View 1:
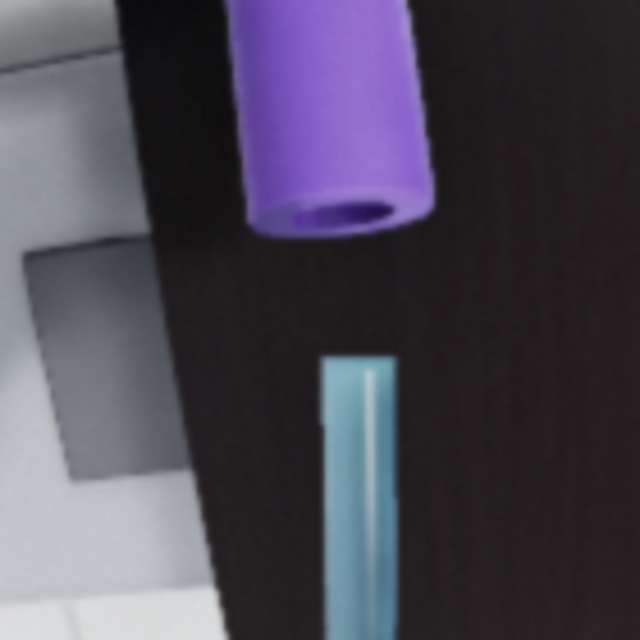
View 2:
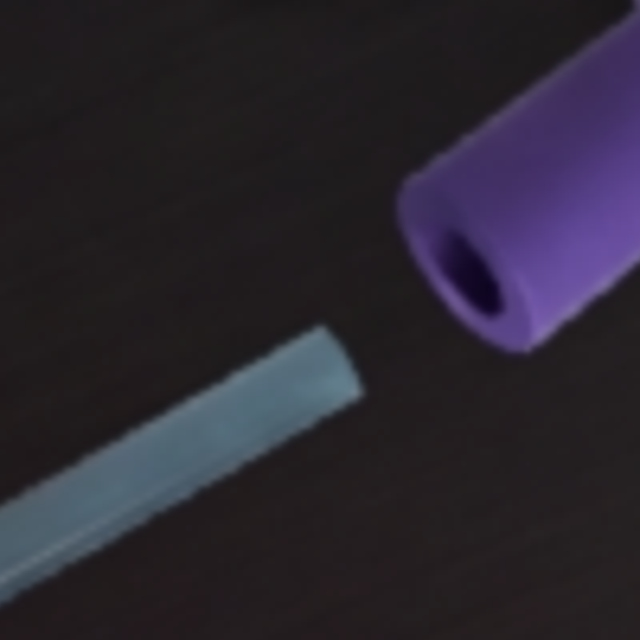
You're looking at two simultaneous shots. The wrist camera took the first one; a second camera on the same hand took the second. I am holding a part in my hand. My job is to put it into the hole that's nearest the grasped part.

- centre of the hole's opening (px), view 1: (342, 216)
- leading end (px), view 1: (358, 358)
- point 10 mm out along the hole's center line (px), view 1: (352, 305)
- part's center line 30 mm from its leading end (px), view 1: (361, 629)
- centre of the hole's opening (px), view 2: (463, 268)
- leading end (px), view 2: (337, 362)
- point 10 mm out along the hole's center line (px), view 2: (385, 328)
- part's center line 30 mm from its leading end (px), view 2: (63, 518)
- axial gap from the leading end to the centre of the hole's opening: 15.7 mm
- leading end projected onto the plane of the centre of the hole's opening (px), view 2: (460, 268)
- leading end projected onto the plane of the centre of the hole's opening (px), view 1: (342, 217)
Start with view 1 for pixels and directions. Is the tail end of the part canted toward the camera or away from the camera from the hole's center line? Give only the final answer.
away
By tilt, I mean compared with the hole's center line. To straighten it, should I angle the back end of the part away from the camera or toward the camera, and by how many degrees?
Toward the camera, 4 degrees
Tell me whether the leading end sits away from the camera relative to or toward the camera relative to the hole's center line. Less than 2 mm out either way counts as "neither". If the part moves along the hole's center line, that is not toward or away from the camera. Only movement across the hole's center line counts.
neither
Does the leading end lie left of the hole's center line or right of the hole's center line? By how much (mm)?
0.0 mm
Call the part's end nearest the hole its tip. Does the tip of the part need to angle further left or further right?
Further left
